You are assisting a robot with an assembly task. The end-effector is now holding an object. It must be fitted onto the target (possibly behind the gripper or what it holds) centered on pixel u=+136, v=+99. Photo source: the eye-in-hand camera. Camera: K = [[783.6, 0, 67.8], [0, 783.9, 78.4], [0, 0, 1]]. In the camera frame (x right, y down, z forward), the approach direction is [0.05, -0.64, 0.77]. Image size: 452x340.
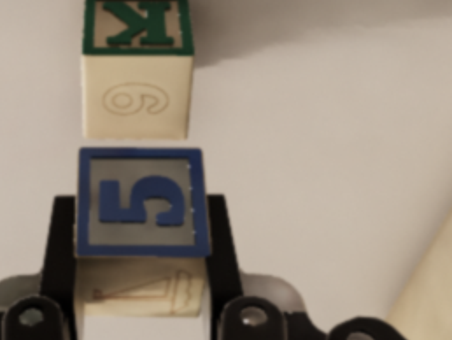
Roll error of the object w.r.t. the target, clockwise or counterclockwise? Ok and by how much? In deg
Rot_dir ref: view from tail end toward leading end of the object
0°

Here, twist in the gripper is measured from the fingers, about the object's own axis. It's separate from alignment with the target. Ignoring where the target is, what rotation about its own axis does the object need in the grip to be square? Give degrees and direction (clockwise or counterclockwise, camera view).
2° counterclockwise

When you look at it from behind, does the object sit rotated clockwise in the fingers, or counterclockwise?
clockwise
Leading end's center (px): (138, 181)
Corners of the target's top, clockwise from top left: (80, 54), (196, 54), (188, 141), (82, 140)

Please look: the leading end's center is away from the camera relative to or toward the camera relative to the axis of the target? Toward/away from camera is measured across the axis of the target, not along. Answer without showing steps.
Away
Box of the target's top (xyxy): [80, 54, 196, 141]

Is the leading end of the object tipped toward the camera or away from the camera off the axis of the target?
Toward

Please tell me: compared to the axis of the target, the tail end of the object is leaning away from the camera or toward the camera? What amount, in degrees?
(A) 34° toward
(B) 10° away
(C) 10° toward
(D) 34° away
B
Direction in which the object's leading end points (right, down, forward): [0.04, -0.76, 0.65]
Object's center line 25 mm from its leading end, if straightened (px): (140, 262)
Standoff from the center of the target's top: 23.4 mm
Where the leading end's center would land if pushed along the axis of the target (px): (136, 119)
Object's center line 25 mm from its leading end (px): (140, 272)
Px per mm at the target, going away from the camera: 2.8
